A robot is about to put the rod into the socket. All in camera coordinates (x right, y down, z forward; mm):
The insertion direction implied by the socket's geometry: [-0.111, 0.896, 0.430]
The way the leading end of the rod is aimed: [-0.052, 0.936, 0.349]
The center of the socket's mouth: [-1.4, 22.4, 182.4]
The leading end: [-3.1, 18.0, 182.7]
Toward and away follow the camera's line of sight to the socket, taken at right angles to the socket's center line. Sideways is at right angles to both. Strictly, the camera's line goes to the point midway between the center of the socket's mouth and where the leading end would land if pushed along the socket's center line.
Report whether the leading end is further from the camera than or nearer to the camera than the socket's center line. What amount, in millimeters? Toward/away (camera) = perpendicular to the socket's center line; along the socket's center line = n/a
2 mm further
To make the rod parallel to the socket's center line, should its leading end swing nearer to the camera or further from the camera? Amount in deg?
5 deg further
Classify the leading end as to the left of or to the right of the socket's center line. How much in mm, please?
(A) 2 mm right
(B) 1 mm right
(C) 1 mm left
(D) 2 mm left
D
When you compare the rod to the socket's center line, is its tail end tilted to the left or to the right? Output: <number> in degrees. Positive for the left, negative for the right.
+4
